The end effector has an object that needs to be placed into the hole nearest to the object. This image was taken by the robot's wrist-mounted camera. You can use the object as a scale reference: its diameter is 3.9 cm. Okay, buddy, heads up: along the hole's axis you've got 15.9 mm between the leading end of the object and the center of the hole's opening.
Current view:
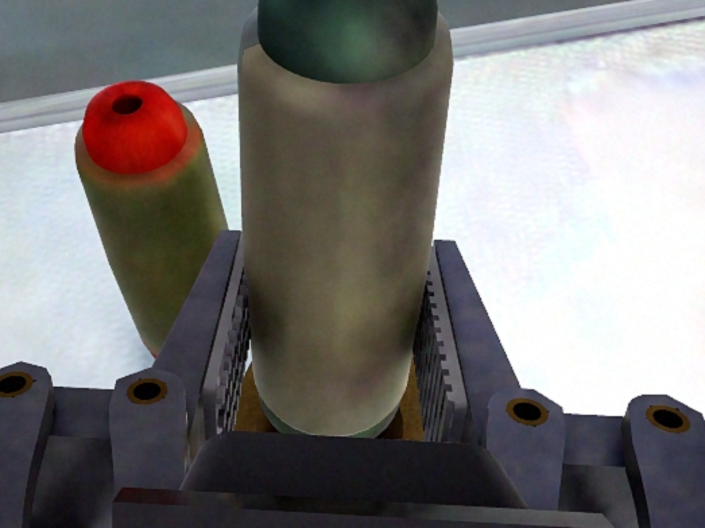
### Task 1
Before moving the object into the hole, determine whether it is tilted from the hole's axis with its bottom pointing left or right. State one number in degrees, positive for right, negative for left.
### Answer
-1
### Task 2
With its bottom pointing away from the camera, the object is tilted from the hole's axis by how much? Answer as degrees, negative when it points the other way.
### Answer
-6
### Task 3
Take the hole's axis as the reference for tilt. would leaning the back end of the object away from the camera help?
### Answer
no
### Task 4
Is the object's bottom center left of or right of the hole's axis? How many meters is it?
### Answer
left, 0.0002 m
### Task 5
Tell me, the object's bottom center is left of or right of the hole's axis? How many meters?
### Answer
left, 0.0002 m
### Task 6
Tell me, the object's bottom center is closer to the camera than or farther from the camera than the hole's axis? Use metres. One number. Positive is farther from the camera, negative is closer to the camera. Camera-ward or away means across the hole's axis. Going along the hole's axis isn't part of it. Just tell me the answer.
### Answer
0.0042
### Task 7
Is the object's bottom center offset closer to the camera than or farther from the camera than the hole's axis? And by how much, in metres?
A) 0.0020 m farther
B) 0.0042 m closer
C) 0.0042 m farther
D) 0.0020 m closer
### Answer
C
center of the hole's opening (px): (329, 424)
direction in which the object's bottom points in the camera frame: [0.01, 0.60, 0.80]
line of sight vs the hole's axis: 22 deg
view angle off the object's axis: 31 deg
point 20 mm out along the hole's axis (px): (330, 393)
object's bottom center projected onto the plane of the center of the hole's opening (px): (329, 410)
